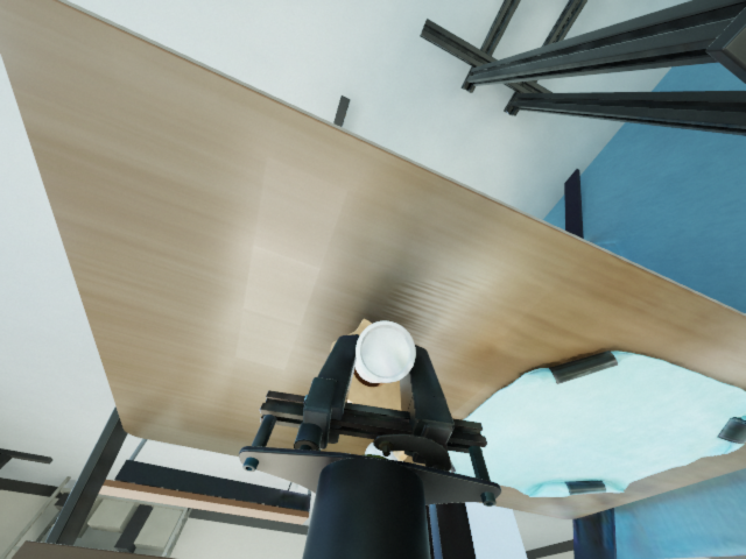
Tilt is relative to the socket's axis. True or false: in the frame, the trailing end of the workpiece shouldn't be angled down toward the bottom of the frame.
True
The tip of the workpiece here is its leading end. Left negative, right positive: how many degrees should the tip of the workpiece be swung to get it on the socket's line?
-4.8°
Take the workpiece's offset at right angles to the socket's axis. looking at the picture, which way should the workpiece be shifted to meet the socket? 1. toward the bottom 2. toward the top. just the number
1
